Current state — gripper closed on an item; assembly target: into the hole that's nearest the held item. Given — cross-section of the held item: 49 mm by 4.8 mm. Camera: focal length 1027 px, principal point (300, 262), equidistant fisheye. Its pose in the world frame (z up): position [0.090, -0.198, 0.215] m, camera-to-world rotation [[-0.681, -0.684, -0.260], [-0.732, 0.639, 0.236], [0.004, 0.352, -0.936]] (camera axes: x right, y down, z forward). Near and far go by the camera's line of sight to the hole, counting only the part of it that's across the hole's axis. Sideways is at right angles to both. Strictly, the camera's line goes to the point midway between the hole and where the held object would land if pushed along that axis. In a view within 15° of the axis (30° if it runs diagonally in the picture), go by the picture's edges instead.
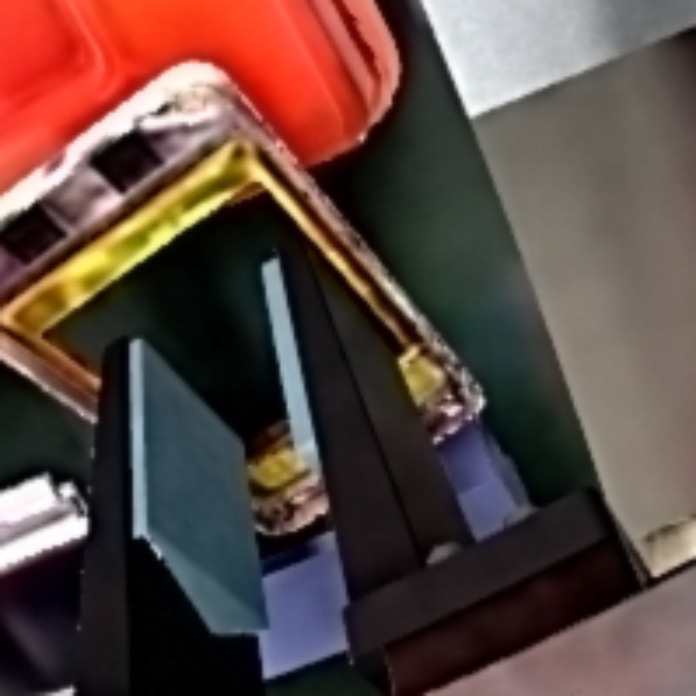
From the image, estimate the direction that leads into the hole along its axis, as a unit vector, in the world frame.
[-0.88, 0.24, -0.41]
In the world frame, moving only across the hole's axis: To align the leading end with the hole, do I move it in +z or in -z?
-z
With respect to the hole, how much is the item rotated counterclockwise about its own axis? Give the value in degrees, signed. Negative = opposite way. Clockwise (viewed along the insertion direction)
7
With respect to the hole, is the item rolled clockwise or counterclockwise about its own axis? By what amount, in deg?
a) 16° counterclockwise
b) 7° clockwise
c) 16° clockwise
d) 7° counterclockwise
d
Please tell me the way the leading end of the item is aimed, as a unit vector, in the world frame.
[-0.87, 0.15, -0.47]
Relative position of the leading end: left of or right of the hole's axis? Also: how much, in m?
0.019 m right
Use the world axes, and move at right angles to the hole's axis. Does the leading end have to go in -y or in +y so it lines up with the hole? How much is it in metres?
0.020 m +y
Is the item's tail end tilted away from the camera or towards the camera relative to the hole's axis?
towards
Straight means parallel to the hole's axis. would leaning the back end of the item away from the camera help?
yes
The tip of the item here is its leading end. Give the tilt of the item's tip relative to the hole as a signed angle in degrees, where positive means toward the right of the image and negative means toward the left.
+6°
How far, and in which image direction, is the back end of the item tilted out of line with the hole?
6° to the left
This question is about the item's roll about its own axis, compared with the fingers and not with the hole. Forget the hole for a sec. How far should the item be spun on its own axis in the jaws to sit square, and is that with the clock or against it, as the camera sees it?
6 degrees with the clock
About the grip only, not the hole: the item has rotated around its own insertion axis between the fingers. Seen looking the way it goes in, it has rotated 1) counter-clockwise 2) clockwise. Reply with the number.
1
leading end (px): (378, 467)
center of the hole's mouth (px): (298, 525)
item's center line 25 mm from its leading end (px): (315, 413)
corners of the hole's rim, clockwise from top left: (182, 553), (412, 455), (424, 491), (187, 589)
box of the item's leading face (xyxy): [281, 397, 481, 536]
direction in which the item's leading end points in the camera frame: [0.48, 0.52, 0.70]
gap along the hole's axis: 0.010 m
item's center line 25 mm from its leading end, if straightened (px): (324, 399)
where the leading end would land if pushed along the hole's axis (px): (396, 491)
